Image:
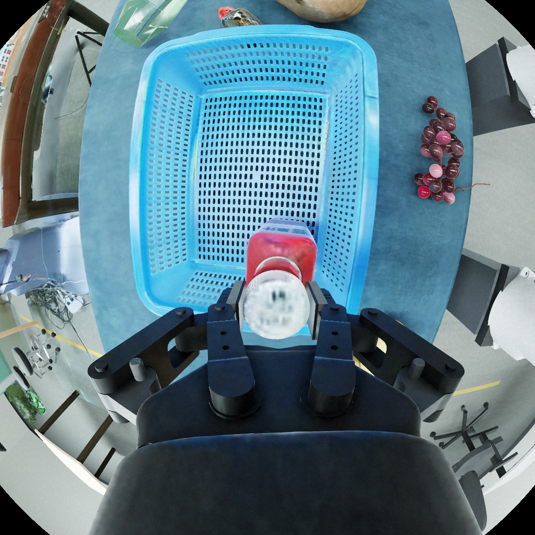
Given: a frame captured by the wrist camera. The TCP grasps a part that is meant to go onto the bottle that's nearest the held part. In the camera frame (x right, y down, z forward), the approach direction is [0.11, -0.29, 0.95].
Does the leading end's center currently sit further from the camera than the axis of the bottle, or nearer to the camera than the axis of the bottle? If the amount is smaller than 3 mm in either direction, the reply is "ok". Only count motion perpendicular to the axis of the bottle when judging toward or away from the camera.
Further

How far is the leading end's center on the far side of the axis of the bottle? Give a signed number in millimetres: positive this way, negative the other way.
4.1

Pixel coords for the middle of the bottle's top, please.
(275, 289)

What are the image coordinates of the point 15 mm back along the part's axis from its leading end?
(276, 310)

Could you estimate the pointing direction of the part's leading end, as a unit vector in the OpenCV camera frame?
[0.01, -0.29, 0.96]

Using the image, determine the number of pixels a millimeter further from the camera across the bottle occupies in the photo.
1.4

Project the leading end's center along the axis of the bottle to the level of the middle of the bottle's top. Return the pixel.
(276, 295)

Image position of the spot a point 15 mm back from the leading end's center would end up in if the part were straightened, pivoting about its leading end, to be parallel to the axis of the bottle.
(273, 310)

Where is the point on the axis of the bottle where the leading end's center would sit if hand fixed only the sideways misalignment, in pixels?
(274, 293)
